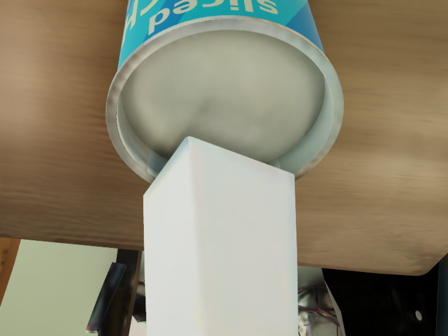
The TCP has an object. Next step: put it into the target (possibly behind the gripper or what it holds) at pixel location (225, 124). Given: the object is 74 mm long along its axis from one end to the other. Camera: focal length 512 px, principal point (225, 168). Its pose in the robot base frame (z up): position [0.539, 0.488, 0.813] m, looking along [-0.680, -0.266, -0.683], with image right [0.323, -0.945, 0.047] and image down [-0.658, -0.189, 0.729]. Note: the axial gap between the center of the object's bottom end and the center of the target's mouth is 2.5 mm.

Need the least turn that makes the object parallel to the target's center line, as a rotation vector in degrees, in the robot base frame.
[-1, 5, 0]
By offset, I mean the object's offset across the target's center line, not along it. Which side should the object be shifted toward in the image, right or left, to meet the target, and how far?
Right, 3.9 mm
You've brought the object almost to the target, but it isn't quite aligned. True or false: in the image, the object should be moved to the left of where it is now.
False
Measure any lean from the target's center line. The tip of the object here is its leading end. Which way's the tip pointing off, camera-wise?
Toward the camera.
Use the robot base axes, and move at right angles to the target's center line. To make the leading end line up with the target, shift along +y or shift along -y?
+y
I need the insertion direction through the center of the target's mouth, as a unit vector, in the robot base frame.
[0.00, 0.00, -1.00]
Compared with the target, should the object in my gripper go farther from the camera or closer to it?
It should go closer to the camera.
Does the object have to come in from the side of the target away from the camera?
Yes
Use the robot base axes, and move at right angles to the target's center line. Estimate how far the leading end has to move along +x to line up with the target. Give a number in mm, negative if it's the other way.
22.1
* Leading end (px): (215, 183)
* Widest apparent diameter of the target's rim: 217 px
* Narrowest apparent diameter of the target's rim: 163 px
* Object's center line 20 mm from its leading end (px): (218, 239)
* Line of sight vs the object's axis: 53°
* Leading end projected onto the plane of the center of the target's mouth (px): (215, 177)
